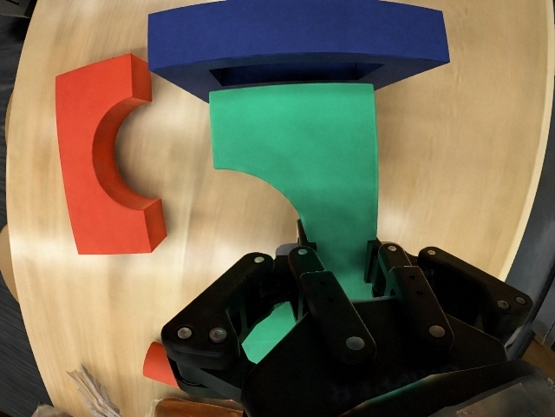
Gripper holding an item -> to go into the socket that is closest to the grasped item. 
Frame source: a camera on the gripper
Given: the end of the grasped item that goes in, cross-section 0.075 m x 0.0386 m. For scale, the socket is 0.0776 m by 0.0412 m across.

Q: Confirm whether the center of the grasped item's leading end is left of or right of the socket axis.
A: Left

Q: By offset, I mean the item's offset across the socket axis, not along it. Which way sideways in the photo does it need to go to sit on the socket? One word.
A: right

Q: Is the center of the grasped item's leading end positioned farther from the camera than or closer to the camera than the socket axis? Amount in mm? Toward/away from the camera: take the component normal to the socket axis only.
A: Can't tell exactly from this view: somewhere between 1.0 mm closer and 10.0 mm farther. I'd look again from closer, or from another side.

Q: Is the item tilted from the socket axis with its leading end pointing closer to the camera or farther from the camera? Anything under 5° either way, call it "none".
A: none

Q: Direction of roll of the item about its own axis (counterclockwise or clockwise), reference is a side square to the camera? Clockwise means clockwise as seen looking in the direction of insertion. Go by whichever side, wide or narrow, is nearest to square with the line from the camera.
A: Clockwise

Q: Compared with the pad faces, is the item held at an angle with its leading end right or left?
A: Left
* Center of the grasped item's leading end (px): [289, 89]
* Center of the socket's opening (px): [295, 72]
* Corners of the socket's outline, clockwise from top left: [208, 69], [385, 64], [358, 80], [222, 86]
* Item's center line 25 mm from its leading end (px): [292, 138]
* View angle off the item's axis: 80°
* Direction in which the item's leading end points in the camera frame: [-0.07, -0.97, -0.24]
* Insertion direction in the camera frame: [-0.07, -0.97, -0.24]
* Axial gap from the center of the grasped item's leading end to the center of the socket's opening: 7.7 mm
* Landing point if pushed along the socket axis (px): [288, 75]
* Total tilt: 0°
